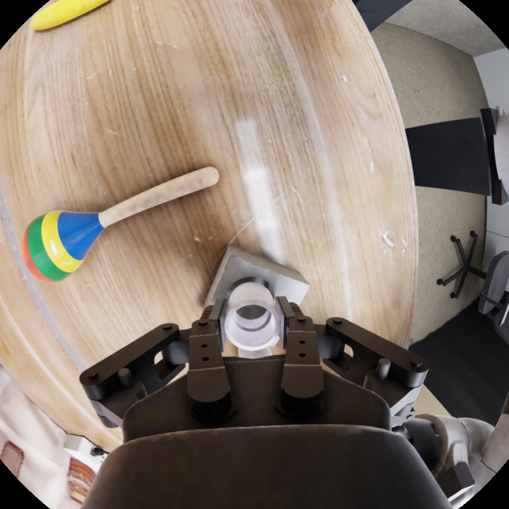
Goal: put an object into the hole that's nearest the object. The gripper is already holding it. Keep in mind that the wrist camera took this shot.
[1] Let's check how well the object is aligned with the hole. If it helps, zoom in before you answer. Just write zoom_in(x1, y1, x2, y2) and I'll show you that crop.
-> zoom_in(190, 250, 300, 360)
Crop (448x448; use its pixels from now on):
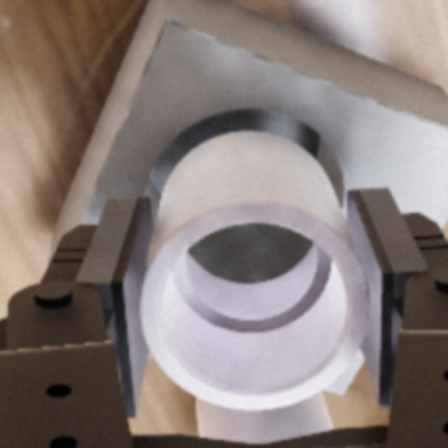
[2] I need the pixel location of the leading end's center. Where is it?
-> (248,216)
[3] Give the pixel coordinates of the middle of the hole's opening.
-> (245,202)
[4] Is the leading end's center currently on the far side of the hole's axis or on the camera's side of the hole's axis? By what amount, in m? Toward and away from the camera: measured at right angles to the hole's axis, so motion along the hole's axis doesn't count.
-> 0.0000 m
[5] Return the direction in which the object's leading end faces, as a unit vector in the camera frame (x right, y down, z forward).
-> [-0.04, -0.11, 0.99]
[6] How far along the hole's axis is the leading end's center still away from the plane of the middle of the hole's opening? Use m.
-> 0.0055 m
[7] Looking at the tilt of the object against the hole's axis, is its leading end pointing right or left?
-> Right
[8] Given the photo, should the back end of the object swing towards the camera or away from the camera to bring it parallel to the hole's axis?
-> Away
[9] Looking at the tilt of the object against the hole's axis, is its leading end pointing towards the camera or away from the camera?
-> Away
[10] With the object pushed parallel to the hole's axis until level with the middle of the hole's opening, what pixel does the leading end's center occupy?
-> (244,202)
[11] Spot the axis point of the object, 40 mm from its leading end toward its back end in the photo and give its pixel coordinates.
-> (254,302)
